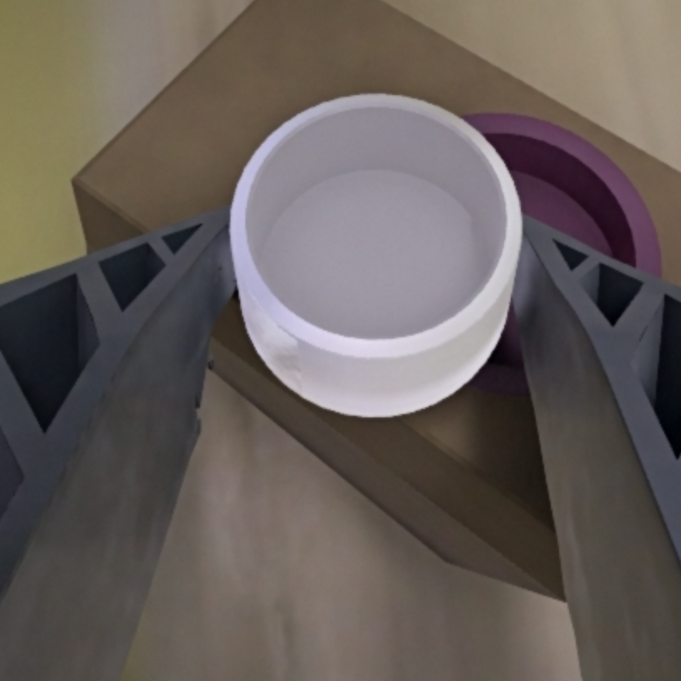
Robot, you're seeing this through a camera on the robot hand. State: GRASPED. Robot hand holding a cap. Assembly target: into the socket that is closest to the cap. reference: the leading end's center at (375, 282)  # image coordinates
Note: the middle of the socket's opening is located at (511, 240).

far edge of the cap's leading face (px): (406, 168)
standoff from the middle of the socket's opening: 12.1 mm
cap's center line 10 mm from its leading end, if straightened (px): (382, 234)
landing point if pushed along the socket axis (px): (368, 332)
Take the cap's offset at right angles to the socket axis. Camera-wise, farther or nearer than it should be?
Nearer
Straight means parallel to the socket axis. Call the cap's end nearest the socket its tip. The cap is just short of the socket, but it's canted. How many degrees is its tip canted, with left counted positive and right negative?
-3°
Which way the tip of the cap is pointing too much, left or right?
It points too much to the right.
